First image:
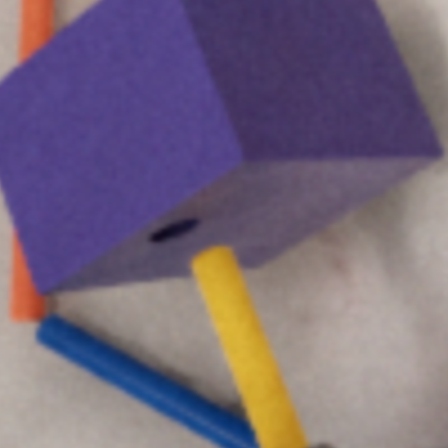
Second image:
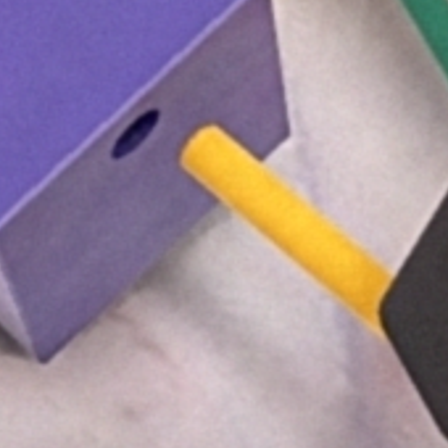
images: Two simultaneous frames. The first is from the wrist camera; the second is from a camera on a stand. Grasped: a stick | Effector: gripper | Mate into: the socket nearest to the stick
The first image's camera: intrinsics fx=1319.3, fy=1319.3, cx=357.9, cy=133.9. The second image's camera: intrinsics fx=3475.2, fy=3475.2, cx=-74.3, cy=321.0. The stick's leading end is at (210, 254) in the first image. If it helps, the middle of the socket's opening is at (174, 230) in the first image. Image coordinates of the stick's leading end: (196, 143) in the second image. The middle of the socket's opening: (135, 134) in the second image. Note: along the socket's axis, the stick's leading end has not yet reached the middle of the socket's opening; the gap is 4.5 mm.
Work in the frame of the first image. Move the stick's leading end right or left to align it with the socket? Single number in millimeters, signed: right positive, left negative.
-2.7
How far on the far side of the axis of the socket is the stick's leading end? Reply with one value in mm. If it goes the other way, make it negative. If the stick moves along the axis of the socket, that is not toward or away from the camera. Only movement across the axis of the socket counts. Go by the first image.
-1.9
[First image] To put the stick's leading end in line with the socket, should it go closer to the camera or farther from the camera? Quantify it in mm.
Farther, 1.9 mm
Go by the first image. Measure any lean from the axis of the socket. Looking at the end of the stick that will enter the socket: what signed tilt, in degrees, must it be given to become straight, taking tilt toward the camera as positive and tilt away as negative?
4°
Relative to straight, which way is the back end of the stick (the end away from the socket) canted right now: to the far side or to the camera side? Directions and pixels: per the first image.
Camera side
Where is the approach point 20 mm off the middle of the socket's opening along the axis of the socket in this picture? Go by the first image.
(237, 395)
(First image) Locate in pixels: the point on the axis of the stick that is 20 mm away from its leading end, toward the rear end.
(275, 421)
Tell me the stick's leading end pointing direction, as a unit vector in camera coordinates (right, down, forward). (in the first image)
[-0.38, -0.86, 0.33]
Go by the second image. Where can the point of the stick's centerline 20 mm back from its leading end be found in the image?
(357, 280)
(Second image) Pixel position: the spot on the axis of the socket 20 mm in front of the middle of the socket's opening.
(289, 280)
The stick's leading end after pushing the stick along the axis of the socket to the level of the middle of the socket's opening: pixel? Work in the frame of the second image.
(161, 111)
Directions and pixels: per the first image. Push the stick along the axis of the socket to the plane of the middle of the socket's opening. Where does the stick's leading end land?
(195, 217)
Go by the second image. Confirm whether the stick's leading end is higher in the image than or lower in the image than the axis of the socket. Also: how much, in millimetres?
Higher, 3.2 mm
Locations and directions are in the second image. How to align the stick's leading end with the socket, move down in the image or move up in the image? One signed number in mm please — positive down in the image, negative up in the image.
3.2
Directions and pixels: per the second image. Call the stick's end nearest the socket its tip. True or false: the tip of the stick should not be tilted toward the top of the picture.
False
